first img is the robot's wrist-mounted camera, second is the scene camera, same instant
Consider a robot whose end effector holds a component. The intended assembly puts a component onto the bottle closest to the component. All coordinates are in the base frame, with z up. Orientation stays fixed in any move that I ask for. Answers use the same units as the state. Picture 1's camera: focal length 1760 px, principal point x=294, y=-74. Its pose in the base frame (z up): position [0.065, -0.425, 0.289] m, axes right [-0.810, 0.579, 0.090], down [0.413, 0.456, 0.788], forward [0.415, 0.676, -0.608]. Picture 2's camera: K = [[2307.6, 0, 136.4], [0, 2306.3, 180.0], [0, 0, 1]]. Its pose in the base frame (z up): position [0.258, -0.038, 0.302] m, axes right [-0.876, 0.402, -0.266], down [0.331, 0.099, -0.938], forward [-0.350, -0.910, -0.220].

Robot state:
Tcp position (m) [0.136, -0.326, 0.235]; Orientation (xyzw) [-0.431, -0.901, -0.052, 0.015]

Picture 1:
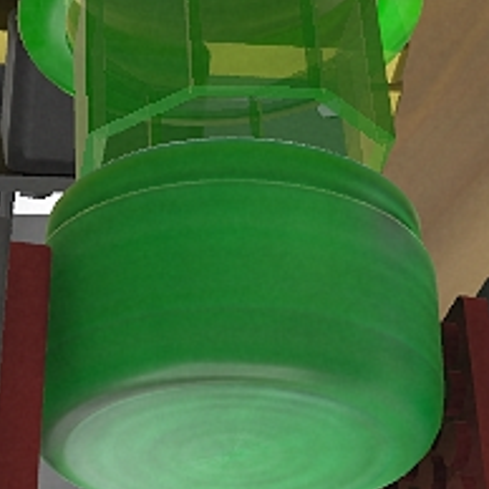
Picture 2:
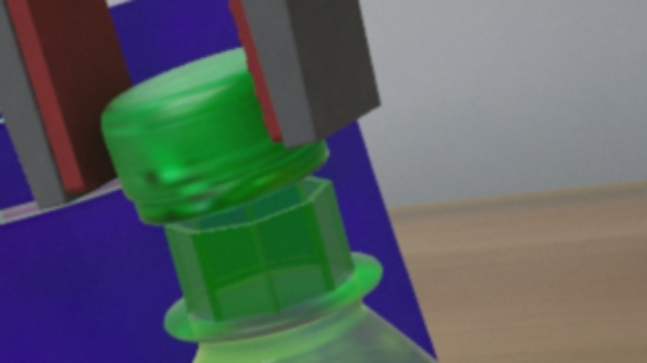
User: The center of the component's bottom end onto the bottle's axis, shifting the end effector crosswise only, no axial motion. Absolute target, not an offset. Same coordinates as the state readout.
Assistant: [0.134, -0.329, 0.235]
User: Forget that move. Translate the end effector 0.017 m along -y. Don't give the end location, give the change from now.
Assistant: [0.000, -0.017, 0.000]
